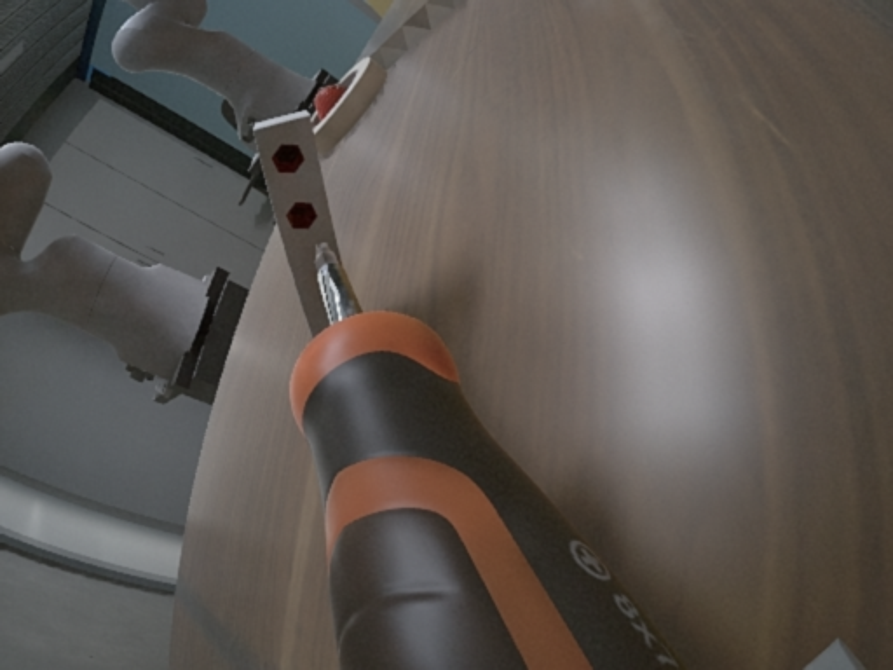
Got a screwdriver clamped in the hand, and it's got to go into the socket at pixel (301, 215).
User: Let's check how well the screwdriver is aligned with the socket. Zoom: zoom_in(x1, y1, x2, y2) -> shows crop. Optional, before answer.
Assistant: zoom_in(210, 170, 390, 350)
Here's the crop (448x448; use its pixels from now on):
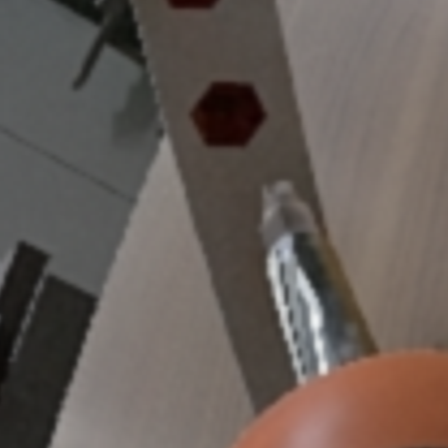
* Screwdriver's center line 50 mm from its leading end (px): (341, 371)
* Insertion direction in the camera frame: [-0.36, -0.55, 0.75]
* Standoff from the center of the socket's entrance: 0.0129 m
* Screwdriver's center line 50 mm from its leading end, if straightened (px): (339, 381)
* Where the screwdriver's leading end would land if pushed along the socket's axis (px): (266, 156)
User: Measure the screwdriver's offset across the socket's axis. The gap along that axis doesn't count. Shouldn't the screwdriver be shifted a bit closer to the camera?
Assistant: Yes
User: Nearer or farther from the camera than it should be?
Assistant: farther
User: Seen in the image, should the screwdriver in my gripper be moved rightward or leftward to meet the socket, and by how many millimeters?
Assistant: Leftward, 3.7 mm
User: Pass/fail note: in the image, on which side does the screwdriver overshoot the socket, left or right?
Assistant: Right
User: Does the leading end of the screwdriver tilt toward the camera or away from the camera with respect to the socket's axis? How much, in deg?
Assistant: Away, 1.3 degrees
